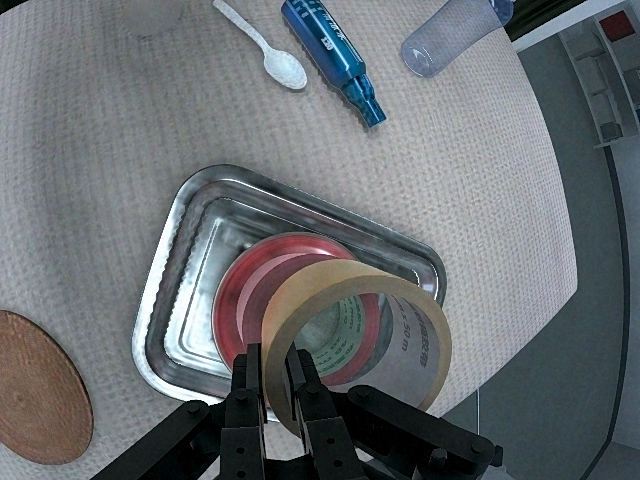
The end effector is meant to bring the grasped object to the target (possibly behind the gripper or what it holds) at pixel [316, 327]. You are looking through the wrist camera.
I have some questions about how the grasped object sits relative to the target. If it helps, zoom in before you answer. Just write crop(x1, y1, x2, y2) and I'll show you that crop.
crop(220, 200, 480, 460)
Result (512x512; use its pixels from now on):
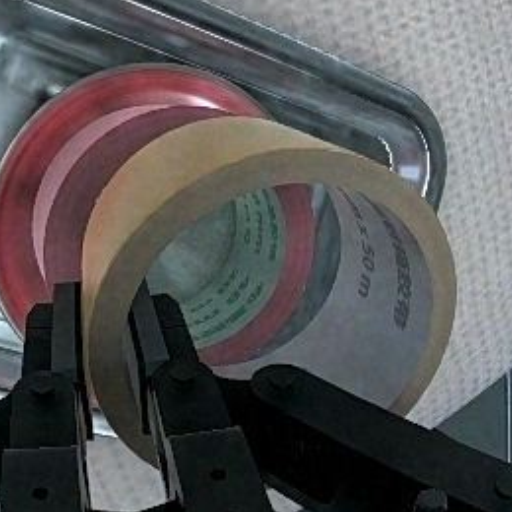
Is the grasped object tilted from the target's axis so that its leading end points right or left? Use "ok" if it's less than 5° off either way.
Right
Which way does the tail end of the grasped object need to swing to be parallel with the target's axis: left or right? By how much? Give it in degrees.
Right, 9°
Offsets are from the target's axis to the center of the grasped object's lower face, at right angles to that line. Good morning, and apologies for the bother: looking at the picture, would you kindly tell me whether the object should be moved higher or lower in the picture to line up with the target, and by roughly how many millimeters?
Lower, by 2 mm
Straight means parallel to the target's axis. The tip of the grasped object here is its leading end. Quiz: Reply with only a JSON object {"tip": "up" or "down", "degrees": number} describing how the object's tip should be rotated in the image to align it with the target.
{"tip": "down", "degrees": 6}
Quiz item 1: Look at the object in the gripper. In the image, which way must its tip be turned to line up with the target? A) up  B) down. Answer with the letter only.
B
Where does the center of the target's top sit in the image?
[190, 250]
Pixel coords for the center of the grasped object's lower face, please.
[229, 261]
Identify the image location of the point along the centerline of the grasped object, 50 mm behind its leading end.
[280, 330]
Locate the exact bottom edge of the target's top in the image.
[190, 381]
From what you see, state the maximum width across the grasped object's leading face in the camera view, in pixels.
287 px
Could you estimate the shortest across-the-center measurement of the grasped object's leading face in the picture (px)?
259 px
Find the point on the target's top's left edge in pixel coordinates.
[43, 258]
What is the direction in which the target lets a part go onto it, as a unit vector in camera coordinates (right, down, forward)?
[-0.34, 0.05, 0.94]
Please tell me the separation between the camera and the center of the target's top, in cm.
21.6 cm
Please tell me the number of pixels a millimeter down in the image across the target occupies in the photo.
2.8
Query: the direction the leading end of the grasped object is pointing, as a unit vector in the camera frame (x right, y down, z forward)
[-0.19, -0.06, 0.98]
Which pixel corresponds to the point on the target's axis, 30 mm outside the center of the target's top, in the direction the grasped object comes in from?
[222, 271]
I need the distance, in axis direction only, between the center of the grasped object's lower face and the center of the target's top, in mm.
26 mm
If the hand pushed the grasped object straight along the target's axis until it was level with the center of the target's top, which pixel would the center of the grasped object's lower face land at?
[201, 244]
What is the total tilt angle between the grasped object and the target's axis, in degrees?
10°
